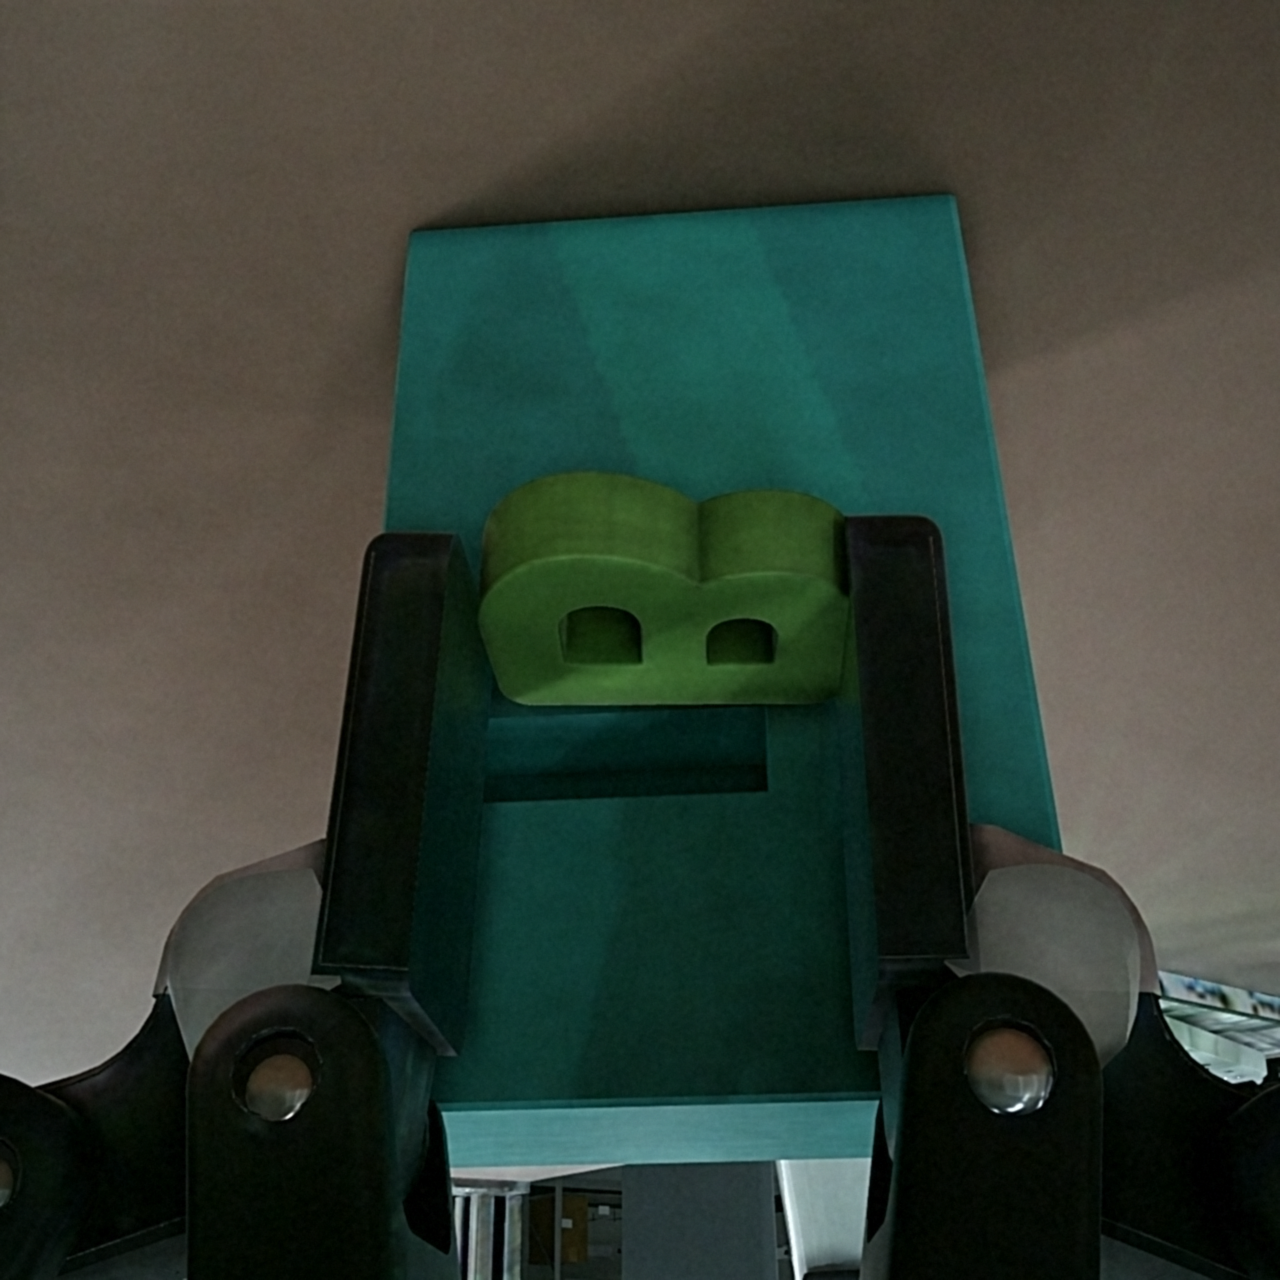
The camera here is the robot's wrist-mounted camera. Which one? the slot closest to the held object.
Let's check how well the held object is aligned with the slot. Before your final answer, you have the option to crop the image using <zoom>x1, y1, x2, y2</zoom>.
<zoom>220, 300, 990, 1070</zoom>
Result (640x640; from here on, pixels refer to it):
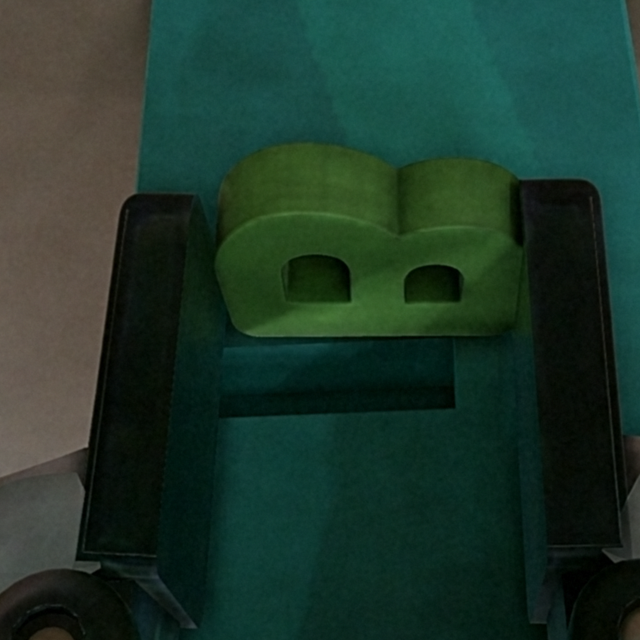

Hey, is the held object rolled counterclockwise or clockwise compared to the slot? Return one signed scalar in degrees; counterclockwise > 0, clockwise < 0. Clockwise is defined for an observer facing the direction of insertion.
-1

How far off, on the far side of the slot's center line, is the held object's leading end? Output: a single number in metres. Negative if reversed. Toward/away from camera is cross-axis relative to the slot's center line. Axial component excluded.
0.0029

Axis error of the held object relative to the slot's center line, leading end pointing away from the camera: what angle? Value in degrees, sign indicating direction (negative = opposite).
-1

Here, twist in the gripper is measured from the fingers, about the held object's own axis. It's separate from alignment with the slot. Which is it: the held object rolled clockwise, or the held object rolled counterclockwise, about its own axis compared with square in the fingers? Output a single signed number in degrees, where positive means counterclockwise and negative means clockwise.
0

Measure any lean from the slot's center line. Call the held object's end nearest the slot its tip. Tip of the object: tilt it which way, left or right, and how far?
4° to the right

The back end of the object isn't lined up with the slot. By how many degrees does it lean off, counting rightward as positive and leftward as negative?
+4°

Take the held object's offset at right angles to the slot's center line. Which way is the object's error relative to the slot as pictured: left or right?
Right

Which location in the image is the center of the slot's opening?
(320, 378)

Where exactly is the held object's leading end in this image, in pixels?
(375, 304)

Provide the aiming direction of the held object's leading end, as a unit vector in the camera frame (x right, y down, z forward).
[0.02, 0.49, 0.87]

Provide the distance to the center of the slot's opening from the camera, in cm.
13.4 cm

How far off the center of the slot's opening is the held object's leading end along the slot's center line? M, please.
0.0104 m

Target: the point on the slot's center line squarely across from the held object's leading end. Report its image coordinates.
(310, 341)

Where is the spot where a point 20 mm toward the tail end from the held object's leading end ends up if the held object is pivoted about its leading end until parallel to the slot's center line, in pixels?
(362, 210)
